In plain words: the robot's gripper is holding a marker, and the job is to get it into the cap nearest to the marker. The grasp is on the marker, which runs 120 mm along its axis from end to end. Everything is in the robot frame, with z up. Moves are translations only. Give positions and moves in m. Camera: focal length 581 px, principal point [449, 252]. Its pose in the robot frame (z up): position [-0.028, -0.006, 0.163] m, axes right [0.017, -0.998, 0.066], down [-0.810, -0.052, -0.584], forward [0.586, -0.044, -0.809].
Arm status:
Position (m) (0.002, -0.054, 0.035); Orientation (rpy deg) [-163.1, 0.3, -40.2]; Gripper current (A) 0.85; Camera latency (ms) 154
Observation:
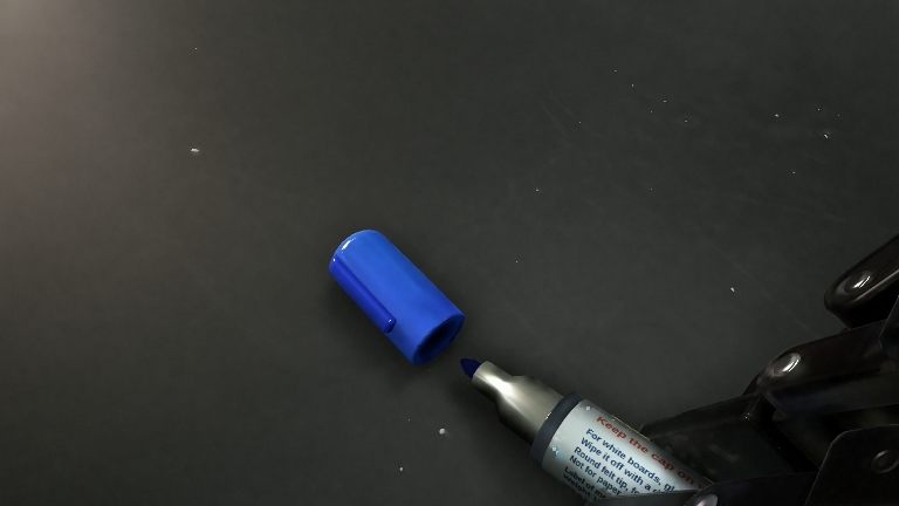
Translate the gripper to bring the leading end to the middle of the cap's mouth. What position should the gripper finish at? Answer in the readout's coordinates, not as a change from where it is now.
(0.006, -0.048, 0.037)

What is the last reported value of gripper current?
0.85 A

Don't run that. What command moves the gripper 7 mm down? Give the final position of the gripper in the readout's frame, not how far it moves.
(0.002, -0.054, 0.028)
